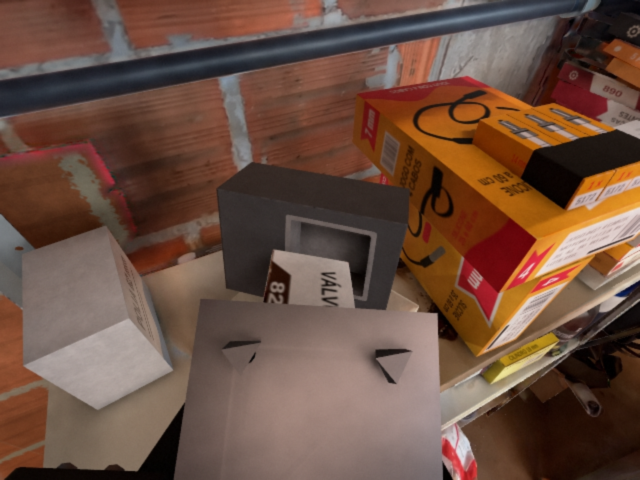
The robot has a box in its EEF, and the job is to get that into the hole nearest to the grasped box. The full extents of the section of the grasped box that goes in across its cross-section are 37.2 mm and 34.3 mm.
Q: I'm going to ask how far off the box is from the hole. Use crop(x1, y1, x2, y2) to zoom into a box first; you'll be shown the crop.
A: crop(260, 180, 450, 370)
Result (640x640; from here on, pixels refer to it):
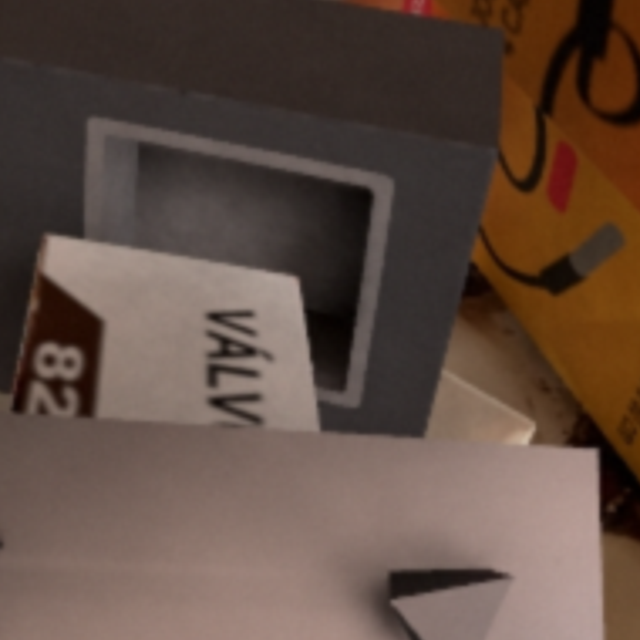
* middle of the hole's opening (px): (229, 269)
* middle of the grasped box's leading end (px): (156, 348)
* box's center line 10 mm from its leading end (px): (154, 395)
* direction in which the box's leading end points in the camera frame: [-0.01, -0.53, 0.85]
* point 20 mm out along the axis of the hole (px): (197, 350)
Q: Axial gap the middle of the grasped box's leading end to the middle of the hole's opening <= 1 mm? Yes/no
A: no
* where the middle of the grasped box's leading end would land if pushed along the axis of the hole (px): (184, 285)
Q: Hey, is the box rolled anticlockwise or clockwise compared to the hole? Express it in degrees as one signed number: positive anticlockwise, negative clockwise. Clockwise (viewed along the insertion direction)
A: -7
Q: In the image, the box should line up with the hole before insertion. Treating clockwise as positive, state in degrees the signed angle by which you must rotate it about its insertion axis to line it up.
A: -7°
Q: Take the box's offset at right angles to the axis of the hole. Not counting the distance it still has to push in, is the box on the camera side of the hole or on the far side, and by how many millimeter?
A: On the far side, 6 mm.
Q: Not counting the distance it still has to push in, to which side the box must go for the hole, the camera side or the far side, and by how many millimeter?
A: To the camera side, 6 mm.
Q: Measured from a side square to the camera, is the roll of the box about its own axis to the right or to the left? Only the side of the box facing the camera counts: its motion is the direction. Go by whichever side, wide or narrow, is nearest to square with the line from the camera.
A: right
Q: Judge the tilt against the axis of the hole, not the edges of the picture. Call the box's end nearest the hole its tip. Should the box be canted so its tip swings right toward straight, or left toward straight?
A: Right
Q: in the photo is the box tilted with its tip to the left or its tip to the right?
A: left
